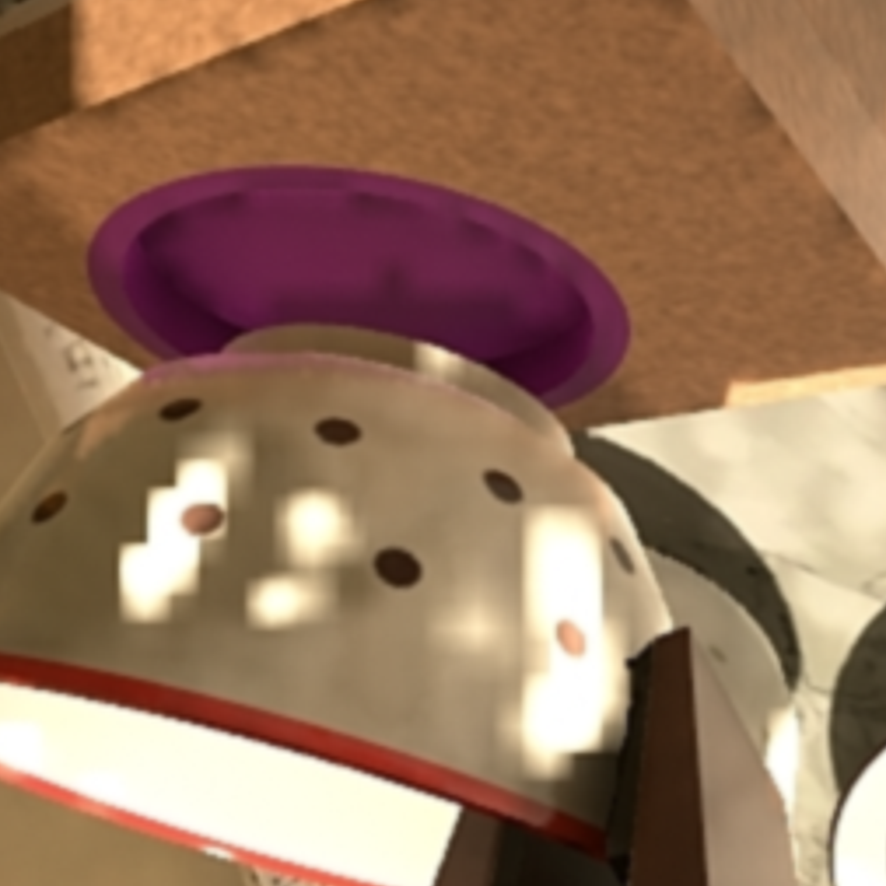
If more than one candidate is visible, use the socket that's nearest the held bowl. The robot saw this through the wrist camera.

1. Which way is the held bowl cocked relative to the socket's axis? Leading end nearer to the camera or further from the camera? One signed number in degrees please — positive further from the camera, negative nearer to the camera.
1.0
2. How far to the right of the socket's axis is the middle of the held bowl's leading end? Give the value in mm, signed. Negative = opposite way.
8
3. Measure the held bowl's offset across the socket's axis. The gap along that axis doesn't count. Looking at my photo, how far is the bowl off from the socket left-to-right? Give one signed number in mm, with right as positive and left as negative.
+8 mm
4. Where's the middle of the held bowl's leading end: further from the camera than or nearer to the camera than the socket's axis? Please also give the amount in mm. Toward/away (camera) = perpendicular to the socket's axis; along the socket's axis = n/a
nearer, 14 mm
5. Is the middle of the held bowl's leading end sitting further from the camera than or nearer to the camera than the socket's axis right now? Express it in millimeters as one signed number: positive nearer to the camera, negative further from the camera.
14
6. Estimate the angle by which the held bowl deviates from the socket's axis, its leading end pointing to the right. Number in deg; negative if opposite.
7.4
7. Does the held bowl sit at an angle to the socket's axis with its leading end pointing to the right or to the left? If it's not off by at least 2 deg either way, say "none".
right
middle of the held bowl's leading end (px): (391, 421)
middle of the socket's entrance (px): (356, 319)
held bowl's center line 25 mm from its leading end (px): (346, 578)
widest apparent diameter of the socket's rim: 478 px
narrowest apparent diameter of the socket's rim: 217 px
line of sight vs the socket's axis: 63.3 deg
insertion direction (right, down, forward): [0.14, -0.92, 0.36]
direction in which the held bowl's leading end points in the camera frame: [0.26, -0.89, 0.37]
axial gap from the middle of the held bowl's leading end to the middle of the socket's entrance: 22 mm
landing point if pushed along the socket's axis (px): (411, 286)
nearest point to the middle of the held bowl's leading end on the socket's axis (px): (336, 447)
